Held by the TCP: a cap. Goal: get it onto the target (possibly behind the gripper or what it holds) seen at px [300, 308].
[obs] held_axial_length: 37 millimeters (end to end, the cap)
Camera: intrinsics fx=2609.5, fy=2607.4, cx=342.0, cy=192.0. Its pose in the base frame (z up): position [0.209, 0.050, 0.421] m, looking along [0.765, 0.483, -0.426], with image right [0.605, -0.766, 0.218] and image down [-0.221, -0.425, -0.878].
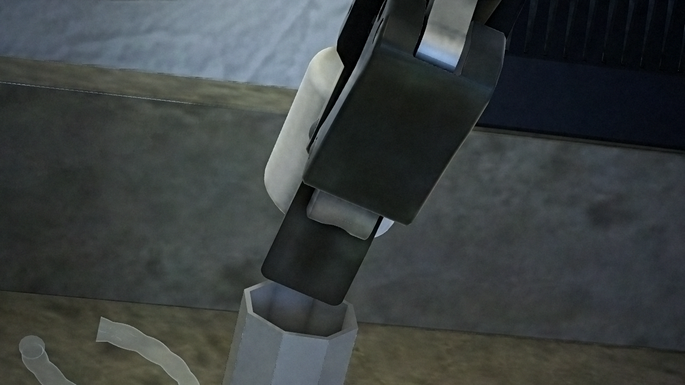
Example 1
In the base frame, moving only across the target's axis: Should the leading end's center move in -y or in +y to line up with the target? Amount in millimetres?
4.4 mm -y
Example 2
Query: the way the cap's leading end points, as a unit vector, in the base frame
[0.03, 0.18, -0.98]
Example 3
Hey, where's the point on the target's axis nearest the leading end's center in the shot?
(324, 213)
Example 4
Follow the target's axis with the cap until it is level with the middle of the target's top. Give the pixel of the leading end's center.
(304, 293)
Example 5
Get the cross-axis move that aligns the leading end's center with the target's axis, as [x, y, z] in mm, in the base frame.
[-6.9, -4.4, 0.0]
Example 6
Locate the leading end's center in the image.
(327, 199)
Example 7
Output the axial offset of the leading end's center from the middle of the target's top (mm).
26.8
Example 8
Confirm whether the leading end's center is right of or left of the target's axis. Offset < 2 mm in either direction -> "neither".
neither
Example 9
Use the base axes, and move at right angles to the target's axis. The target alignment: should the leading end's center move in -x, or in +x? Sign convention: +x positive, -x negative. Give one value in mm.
-6.9
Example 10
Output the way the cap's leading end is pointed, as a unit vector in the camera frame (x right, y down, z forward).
[-0.33, 0.78, 0.53]
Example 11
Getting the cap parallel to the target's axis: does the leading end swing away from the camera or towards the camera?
Towards
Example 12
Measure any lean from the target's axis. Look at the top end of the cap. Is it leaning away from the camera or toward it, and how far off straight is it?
Toward the camera, 7 degrees
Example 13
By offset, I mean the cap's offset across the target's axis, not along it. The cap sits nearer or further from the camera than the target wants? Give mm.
Further, 8.2 mm.
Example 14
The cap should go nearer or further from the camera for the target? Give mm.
Nearer, 8.2 mm.
